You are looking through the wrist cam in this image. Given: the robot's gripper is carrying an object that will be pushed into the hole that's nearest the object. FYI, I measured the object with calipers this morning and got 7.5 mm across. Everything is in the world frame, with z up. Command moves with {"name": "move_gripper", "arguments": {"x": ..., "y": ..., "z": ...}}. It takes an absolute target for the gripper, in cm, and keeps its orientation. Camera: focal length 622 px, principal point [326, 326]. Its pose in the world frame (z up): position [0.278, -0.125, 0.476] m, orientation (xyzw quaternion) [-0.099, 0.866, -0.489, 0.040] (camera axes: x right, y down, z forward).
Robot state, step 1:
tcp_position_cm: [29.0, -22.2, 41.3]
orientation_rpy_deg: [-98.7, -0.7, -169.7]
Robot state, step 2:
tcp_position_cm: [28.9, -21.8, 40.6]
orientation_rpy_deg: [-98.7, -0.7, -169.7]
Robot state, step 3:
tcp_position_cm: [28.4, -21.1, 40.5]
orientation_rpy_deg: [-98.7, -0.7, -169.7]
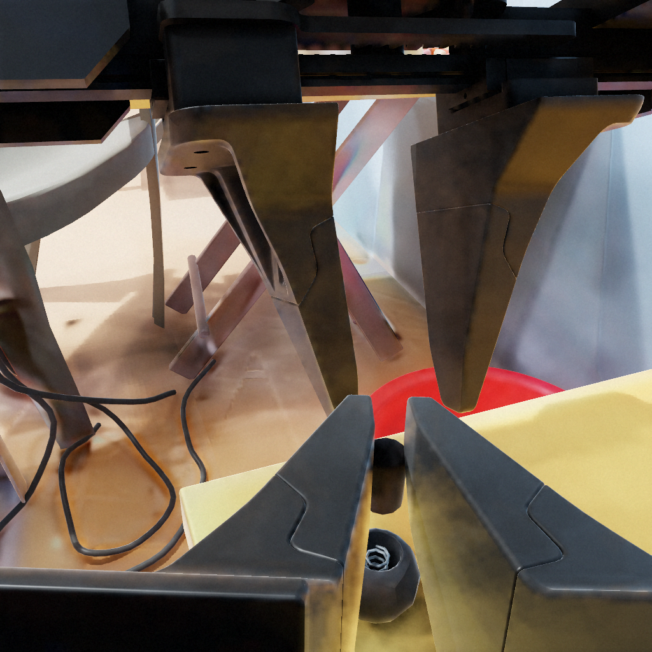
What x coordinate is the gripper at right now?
28.4 cm

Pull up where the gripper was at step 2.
[28.9, -21.8, 40.6]

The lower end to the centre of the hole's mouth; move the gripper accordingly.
{"name": "move_gripper", "arguments": {"x": 28.4, "y": -21.1, "z": 39.1}}
